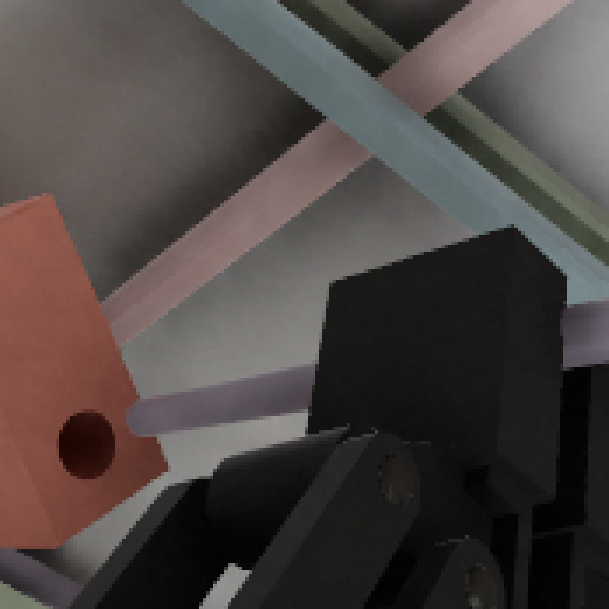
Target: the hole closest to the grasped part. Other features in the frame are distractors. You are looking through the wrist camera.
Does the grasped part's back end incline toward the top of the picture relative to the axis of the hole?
yes
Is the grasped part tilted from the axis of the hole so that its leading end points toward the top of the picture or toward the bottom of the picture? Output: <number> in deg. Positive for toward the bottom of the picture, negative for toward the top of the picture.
4
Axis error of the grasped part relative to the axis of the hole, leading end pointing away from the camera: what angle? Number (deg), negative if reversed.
-9
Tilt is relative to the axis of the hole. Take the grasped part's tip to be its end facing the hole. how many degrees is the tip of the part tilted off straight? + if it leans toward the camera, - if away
+9°
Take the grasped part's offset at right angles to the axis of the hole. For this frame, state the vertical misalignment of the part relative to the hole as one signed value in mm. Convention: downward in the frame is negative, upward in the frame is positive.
+2.0 mm
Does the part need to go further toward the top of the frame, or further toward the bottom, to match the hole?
Further toward the bottom
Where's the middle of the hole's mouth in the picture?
(87, 445)
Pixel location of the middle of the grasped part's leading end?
(134, 420)
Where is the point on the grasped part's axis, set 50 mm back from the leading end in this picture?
(581, 334)
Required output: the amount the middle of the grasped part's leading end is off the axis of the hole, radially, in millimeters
2.0 mm
